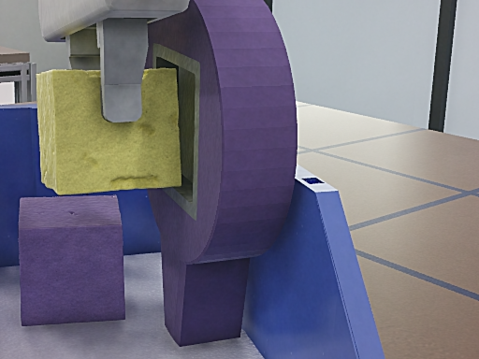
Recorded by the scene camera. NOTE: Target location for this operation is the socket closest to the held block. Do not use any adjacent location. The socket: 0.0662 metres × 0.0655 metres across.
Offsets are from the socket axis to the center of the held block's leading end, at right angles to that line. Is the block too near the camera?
No

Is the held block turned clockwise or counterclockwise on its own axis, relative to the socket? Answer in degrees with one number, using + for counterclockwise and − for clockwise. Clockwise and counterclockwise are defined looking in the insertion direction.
10

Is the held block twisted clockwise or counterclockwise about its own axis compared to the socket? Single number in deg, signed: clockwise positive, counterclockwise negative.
-10

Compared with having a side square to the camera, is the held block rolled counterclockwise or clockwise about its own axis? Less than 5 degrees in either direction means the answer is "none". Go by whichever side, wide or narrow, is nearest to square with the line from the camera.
none

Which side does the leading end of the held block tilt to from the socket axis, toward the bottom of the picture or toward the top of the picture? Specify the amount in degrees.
0 degrees

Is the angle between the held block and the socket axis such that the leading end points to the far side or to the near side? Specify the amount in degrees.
0 degrees

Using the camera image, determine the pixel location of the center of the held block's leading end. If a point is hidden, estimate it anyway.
(163, 125)

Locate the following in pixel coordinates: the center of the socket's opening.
(173, 127)

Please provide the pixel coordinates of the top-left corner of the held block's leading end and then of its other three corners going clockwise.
(146, 70), (178, 67), (182, 187), (151, 175)

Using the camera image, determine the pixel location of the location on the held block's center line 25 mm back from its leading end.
(117, 127)

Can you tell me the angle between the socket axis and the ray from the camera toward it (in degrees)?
73

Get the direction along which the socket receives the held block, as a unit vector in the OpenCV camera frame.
[0.93, -0.07, 0.37]

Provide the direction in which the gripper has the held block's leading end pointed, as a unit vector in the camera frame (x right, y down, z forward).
[0.93, -0.07, 0.36]

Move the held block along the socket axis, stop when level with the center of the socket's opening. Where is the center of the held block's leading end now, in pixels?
(166, 125)

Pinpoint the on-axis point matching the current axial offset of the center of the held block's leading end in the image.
(171, 127)

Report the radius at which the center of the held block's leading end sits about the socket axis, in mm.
13
